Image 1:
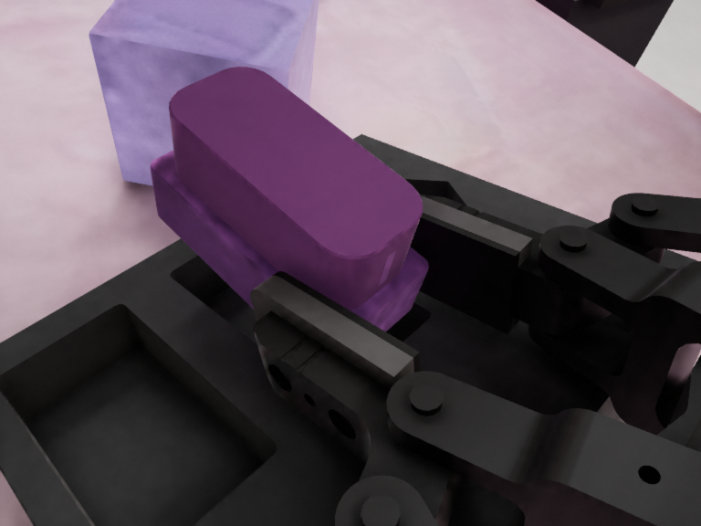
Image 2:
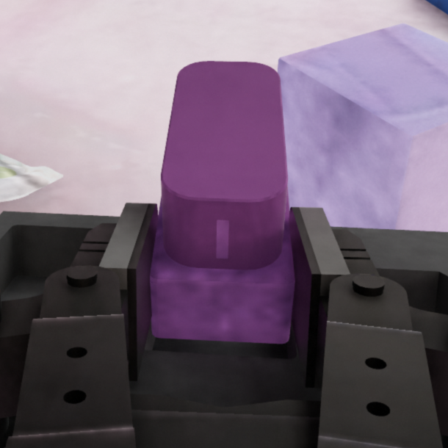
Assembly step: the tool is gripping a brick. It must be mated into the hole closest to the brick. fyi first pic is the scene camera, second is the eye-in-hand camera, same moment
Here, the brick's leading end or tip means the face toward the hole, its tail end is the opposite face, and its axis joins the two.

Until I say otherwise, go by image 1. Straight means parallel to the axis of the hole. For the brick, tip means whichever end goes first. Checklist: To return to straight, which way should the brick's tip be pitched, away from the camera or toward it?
The tip should be pitched 17° toward the camera.
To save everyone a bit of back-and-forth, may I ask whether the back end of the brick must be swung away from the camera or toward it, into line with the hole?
Away
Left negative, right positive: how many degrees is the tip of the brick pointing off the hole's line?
-11°
